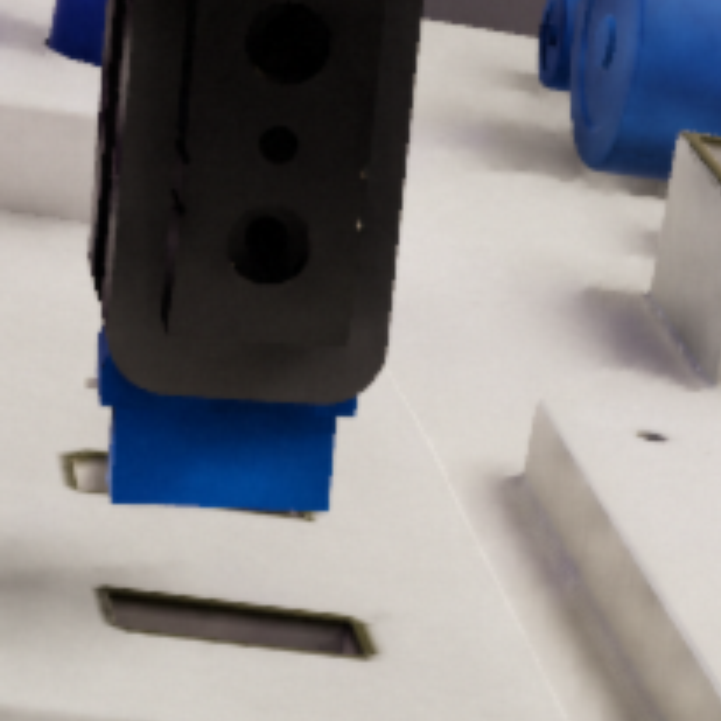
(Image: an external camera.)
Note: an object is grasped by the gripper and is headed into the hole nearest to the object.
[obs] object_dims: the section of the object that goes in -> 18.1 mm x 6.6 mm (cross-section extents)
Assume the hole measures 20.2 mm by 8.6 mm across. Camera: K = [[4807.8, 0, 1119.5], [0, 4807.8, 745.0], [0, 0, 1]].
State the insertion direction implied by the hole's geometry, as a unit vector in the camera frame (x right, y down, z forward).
[-0.22, 0.93, 0.30]
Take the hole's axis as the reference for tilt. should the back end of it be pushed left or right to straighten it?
right
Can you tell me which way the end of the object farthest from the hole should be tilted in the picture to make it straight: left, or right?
Right
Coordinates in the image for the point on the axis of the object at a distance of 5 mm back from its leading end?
(221, 437)
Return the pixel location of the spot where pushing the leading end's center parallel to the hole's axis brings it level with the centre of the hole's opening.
(197, 605)
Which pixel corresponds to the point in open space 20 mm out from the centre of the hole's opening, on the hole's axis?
(277, 392)
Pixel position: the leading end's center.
(217, 495)
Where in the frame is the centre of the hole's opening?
(235, 622)
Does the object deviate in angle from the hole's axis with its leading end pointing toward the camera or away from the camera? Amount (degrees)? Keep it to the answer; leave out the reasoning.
away, 1°
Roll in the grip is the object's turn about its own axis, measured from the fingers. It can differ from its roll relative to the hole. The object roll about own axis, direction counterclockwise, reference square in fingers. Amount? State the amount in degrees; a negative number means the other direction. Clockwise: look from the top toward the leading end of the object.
1
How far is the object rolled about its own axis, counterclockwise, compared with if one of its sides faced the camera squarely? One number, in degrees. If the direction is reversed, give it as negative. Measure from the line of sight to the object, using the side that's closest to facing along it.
8
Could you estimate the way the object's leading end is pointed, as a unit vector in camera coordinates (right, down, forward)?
[-0.14, 0.93, 0.34]
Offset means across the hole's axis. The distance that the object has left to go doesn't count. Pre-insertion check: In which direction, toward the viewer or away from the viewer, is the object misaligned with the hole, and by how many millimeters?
Away from the viewer, 3 mm
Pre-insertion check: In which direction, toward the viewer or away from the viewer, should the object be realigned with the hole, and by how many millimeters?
Toward the viewer, 3 mm
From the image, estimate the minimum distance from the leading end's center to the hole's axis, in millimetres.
4 mm
